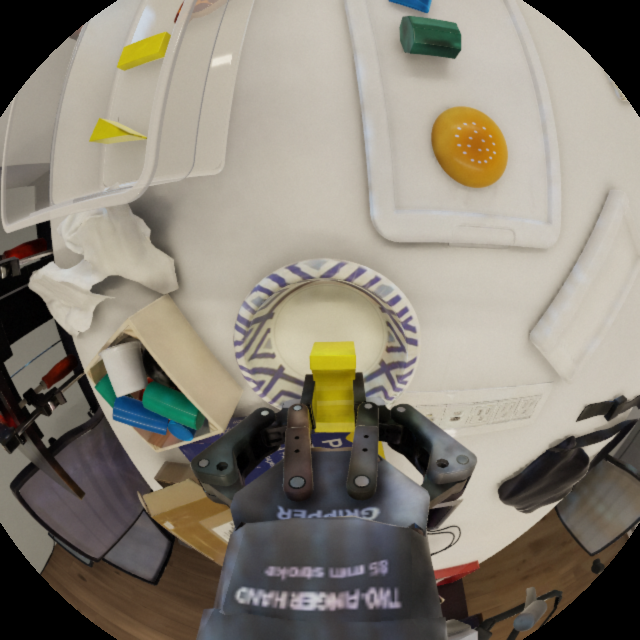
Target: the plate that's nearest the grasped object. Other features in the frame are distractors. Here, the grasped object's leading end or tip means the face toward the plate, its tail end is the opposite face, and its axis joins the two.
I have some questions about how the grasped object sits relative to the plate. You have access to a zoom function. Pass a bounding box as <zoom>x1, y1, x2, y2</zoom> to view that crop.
<zoom>170, 220, 460, 510</zoom>
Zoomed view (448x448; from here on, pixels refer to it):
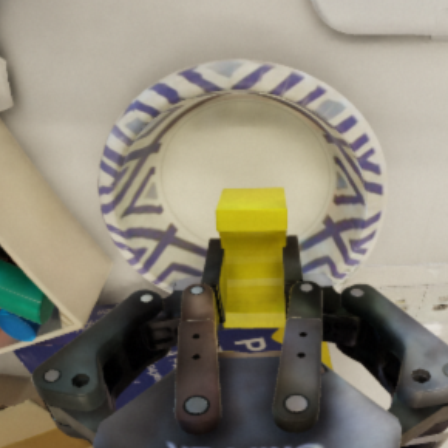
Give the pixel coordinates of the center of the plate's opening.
(241, 215)
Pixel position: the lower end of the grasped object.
(255, 244)
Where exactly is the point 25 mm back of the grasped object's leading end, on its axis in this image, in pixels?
(253, 269)
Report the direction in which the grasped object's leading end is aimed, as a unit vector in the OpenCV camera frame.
[0.08, -0.23, 0.97]
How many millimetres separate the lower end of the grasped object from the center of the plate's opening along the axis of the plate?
10.5 mm
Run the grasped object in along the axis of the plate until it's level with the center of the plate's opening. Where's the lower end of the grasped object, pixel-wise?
(255, 232)
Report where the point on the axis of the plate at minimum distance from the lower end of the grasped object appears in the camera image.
(240, 226)
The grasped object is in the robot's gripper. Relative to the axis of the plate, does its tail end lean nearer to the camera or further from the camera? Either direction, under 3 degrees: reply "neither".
Nearer
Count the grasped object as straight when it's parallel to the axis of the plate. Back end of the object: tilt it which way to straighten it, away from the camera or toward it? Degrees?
Away from the camera, 10°
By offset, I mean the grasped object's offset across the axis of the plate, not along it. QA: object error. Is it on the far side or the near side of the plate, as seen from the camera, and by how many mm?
Far side, 10.2 mm
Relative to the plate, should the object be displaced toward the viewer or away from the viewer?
Toward the viewer
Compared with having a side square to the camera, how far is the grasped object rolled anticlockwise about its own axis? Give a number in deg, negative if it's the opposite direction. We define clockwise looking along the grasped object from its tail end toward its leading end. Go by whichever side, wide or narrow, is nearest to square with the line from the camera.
5
